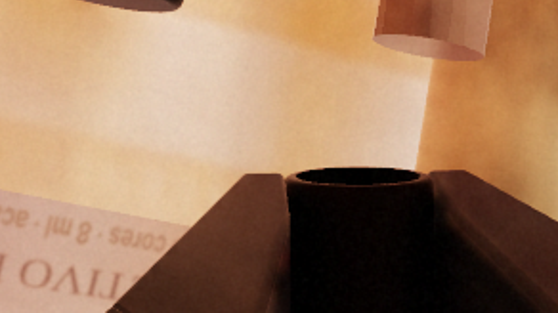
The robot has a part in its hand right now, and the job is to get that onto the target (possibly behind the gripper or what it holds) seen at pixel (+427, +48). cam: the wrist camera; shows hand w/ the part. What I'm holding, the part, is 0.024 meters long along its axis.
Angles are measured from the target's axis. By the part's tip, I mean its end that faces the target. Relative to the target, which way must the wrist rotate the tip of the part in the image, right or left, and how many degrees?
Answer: Right, 10 degrees
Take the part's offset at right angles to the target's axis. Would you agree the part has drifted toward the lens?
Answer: No
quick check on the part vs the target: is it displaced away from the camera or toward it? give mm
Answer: away from the camera, 2 mm
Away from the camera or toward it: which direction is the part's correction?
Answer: Toward the camera.
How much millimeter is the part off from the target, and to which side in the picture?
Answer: 5 mm to the left
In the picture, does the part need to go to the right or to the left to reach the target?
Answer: It needs to go to the right.
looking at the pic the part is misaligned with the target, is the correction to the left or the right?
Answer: to the right
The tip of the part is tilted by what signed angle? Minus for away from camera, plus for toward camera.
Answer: +11°
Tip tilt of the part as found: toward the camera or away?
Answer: As found, the tip is tilted 11° toward the camera.
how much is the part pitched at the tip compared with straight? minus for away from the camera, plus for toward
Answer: +11°
